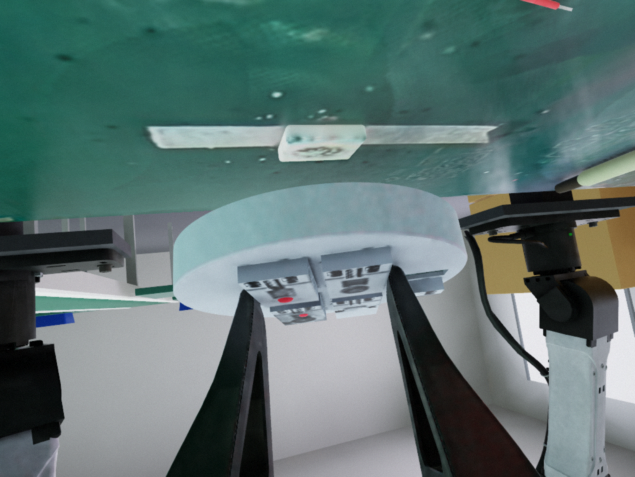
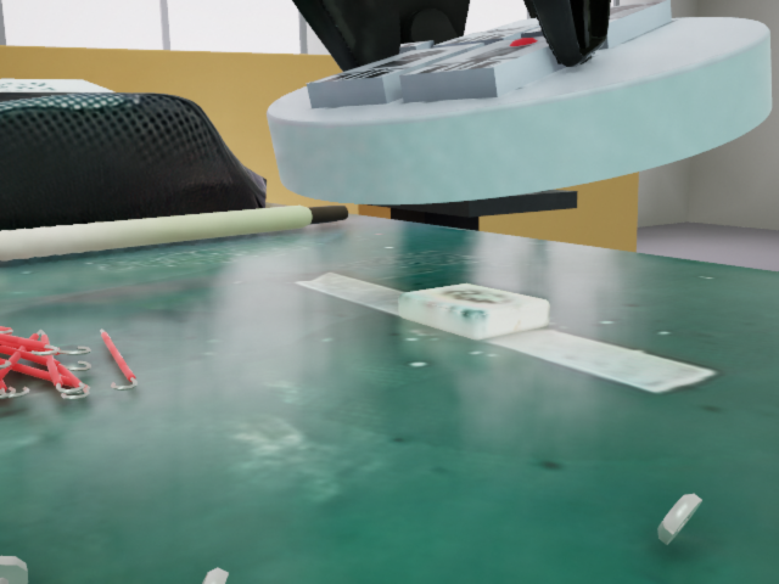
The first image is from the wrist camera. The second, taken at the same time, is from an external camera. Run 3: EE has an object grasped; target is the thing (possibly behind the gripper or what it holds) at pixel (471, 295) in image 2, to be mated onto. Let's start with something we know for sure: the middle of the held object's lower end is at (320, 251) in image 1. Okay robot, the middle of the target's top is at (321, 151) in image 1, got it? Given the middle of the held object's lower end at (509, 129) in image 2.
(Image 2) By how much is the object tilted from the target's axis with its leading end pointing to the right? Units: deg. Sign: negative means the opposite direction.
7
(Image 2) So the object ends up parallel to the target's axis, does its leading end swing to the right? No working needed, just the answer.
No
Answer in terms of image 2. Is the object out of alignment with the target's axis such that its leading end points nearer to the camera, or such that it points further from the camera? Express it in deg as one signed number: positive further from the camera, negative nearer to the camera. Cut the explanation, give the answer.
12
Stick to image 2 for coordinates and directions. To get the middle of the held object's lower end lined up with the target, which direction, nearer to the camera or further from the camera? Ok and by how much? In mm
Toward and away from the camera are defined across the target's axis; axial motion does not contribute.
Nearer, 3.5 mm
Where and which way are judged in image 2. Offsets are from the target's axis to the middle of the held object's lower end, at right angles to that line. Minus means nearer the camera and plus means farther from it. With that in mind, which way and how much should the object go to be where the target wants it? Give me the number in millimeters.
-3.5 mm
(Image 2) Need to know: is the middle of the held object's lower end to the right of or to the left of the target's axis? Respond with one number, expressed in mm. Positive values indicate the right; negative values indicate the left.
8.6
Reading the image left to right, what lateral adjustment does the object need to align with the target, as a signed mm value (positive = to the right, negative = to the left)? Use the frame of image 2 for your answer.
-8.6 mm
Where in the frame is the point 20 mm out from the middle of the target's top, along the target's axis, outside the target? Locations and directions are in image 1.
(327, 202)
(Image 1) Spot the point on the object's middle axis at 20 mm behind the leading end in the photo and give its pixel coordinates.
(326, 301)
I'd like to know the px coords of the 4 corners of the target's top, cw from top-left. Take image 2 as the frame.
(394, 292), (468, 281), (554, 299), (475, 313)
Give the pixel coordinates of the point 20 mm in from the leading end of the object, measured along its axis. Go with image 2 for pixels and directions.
(497, 38)
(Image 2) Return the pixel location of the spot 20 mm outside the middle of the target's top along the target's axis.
(471, 209)
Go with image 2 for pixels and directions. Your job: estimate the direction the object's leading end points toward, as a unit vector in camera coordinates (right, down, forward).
[0.17, 0.92, 0.36]
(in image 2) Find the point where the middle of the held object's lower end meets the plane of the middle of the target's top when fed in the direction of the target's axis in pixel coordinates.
(508, 292)
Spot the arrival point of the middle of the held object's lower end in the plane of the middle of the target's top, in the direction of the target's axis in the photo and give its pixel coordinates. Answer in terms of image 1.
(309, 160)
